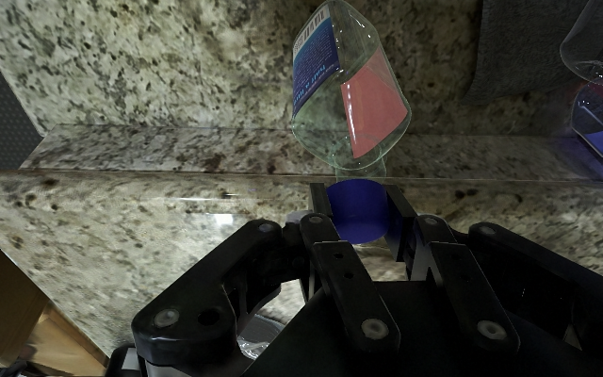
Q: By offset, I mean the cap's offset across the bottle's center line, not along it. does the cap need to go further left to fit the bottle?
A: no

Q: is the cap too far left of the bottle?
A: yes

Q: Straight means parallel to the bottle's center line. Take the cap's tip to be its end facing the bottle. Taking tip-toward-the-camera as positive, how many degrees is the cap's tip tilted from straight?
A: 12.3 degrees

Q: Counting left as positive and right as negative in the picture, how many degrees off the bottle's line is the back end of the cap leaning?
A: 3.2°
